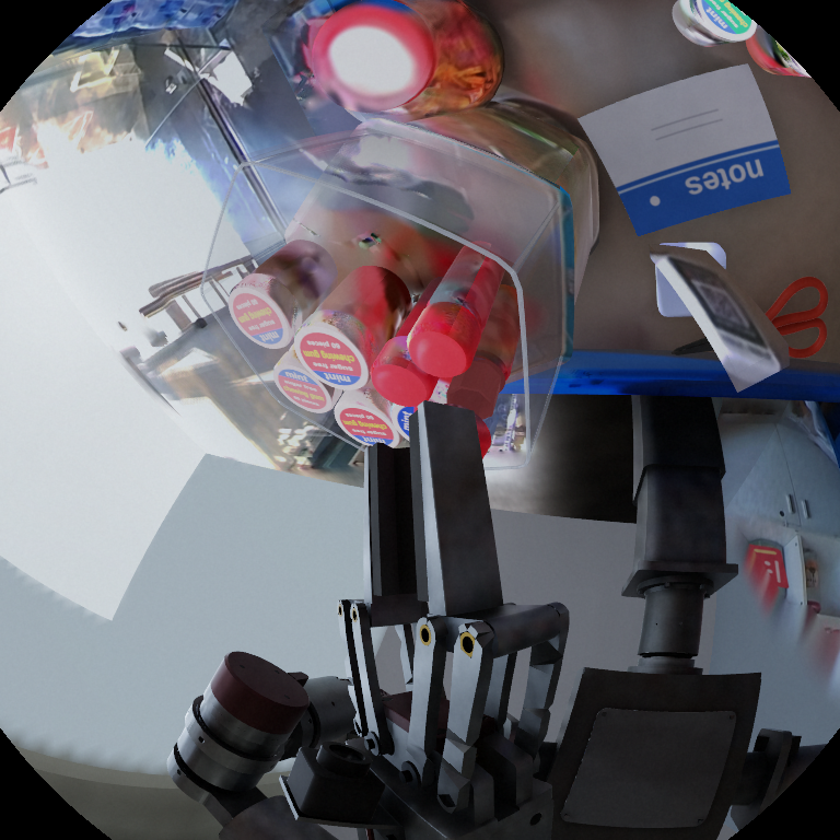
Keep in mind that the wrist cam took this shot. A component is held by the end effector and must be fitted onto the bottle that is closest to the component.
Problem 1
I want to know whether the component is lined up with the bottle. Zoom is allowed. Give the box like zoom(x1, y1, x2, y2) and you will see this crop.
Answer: zoom(410, 340, 550, 480)
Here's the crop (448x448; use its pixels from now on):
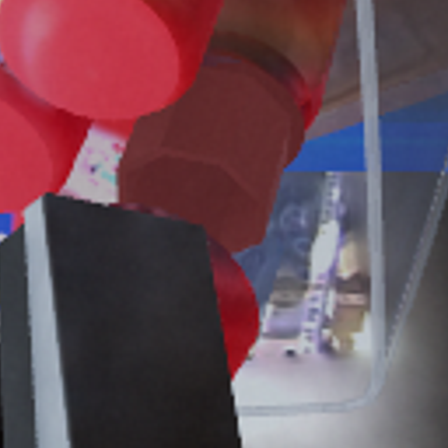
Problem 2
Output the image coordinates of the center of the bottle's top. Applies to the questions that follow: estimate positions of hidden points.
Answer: (190, 206)
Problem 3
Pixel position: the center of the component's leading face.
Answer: (159, 289)
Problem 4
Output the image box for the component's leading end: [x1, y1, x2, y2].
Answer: [64, 200, 259, 370]
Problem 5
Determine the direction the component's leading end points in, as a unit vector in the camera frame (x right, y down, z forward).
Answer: [0.50, -0.61, 0.61]
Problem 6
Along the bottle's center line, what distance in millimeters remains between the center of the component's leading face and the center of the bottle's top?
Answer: 17.1 mm
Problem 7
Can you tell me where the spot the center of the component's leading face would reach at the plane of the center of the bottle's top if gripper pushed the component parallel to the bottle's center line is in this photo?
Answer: (192, 195)
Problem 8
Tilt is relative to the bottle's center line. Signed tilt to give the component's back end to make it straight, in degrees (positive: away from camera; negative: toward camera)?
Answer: +7°
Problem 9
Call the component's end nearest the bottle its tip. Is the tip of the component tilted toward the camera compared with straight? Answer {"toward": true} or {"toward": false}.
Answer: {"toward": false}
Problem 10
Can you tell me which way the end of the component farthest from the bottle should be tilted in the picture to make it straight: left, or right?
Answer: Right
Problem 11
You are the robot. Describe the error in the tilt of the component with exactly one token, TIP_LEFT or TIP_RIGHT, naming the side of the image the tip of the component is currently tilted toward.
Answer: TIP_RIGHT
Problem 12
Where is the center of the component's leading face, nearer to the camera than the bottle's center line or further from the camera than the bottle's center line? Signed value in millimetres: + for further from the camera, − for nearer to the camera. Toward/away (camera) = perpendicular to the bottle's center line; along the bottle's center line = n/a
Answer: -2.3
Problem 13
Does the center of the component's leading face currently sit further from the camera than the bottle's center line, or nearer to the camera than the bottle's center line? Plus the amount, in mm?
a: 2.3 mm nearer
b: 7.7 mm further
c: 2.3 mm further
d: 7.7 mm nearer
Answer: a
